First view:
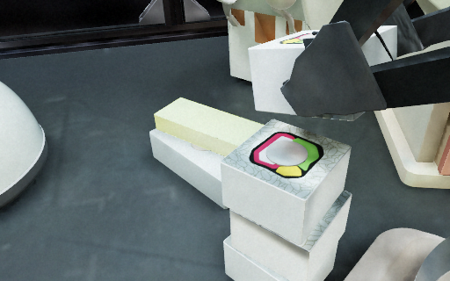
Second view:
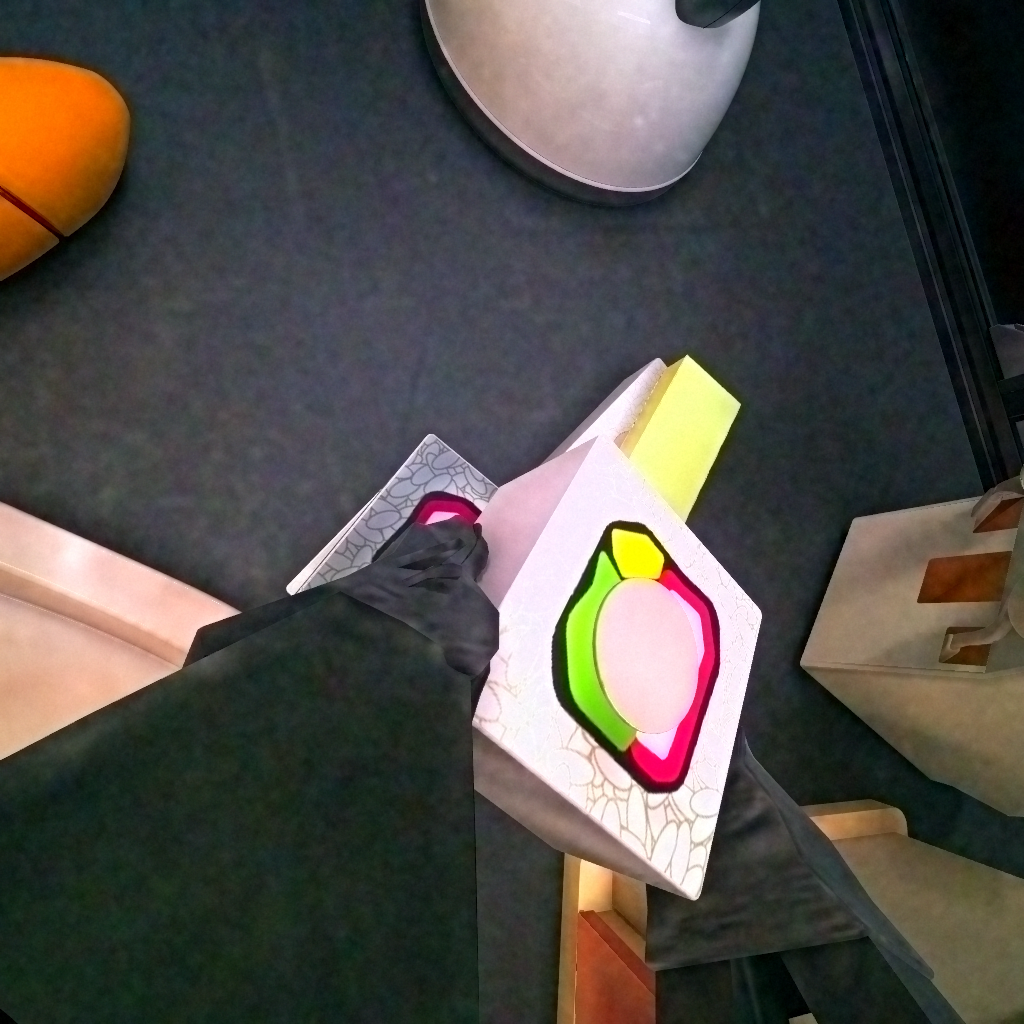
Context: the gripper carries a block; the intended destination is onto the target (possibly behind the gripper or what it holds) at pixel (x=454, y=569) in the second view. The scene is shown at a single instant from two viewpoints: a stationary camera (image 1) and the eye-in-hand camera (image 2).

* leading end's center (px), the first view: (325, 101)
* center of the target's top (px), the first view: (286, 152)
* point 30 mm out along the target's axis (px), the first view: (291, 81)
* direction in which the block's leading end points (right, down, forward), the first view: [0.15, 0.92, 0.35]
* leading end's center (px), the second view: (524, 655)
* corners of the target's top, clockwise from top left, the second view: (431, 428), (580, 551), (478, 718), (297, 591)
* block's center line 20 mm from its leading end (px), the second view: (625, 647)
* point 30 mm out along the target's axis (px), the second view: (518, 555)
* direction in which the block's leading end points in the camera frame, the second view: [-0.58, 0.26, 0.77]
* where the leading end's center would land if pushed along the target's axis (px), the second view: (482, 645)
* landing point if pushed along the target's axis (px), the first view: (320, 143)
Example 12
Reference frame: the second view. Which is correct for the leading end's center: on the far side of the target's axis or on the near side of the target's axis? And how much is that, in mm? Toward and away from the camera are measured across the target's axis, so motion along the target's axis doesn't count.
far side, 6 mm
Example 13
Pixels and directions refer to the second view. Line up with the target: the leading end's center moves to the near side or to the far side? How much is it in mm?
near side, 6 mm
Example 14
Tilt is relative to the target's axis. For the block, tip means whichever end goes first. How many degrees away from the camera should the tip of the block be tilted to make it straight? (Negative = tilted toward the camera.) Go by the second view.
13°
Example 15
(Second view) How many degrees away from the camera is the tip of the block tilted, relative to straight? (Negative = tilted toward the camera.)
-13°
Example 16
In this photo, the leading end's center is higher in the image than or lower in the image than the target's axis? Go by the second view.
lower
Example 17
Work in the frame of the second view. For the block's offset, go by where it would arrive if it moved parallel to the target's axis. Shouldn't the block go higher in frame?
Yes
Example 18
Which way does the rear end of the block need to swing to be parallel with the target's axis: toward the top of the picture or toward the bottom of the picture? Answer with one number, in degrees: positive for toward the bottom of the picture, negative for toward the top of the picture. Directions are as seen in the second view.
7
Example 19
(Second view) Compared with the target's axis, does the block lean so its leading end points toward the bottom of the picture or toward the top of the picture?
down
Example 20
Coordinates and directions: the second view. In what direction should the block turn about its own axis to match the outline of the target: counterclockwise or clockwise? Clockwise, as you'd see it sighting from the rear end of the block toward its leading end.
counterclockwise
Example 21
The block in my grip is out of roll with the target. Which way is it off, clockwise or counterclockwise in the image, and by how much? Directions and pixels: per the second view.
Clockwise, by 2°.
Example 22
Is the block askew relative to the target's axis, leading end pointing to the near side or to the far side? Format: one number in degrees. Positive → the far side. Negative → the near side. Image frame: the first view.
-12
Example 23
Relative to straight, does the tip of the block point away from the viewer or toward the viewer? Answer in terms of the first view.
toward
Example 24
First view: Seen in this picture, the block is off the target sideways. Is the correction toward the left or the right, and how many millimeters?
Toward the left, 12 mm
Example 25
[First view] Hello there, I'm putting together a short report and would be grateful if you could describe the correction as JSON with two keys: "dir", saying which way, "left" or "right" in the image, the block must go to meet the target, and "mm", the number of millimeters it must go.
{"dir": "left", "mm": 12}
